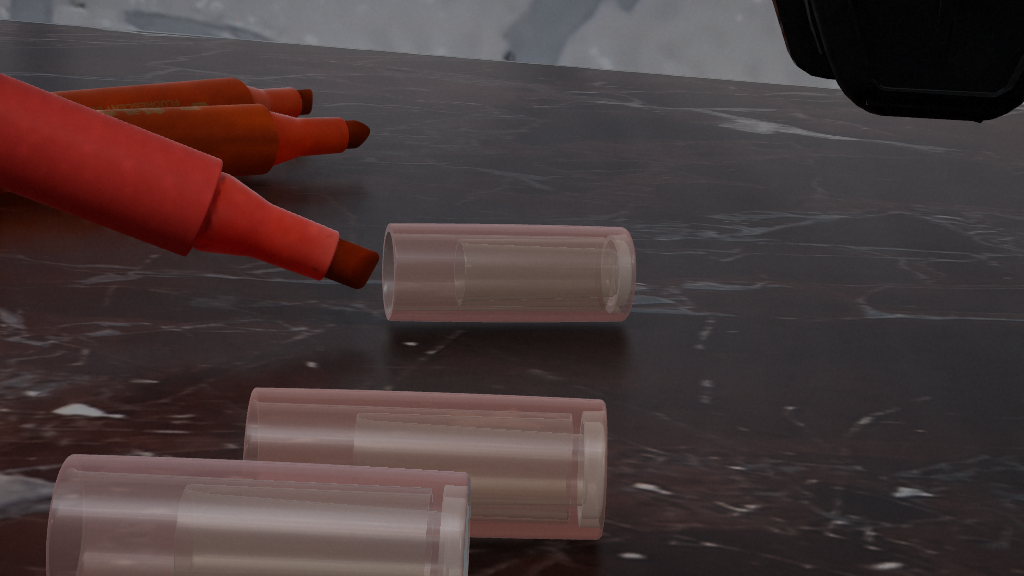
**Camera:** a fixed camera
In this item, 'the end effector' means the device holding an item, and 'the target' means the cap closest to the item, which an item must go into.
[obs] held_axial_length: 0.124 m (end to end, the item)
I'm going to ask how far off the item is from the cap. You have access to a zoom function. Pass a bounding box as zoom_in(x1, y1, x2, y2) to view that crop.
zoom_in(190, 130, 450, 390)
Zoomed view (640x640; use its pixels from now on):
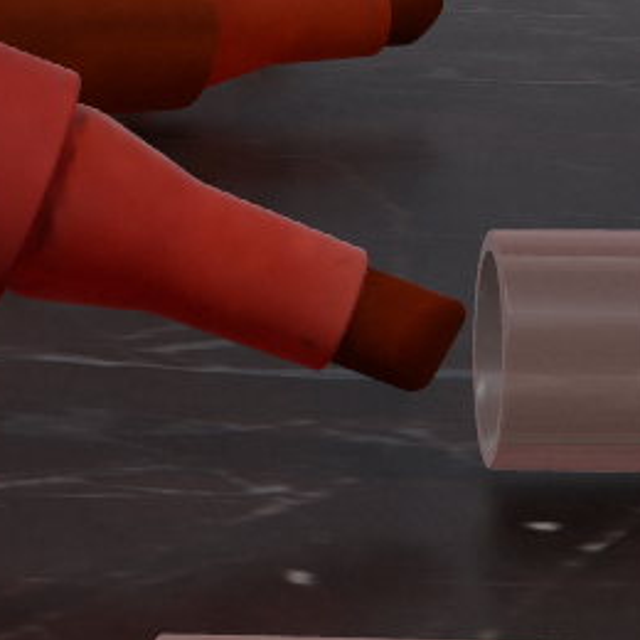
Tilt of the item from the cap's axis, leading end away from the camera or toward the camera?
away
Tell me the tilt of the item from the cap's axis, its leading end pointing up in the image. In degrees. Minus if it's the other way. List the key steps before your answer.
Leading end at x=452, y=352
20 mm back along its center line: x=135, y=231
If it were straight, that would be at x=111, y=351
The difference has a component of 120.0 px up in the image
At about 17.23 px/mm, that's 120.0 / 17.23 = 7.0 mm
Its back end leans asin(7.0 / 20) = 20° that way, so its leading end points down in the image
Answer: -20
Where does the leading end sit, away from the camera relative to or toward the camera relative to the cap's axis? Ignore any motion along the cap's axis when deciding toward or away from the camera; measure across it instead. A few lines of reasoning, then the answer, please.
Leading end at x=452, y=352, cap at x=488, y=349
Gap along the axis ≈ 2.4 mm
Pushed straight in, it lands at x=492, y=353
Its miss has a component of 4.3 px toward the camera
Scale that way ≈ 2.27 px/mm
Offset = 4.3 / 2.27 = 1.9 mm
Answer: toward
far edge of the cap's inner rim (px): x=475, y=349
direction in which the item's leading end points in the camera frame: [0.90, 0.35, 0.26]
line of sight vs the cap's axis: 82°
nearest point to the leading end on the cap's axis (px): x=448, y=349
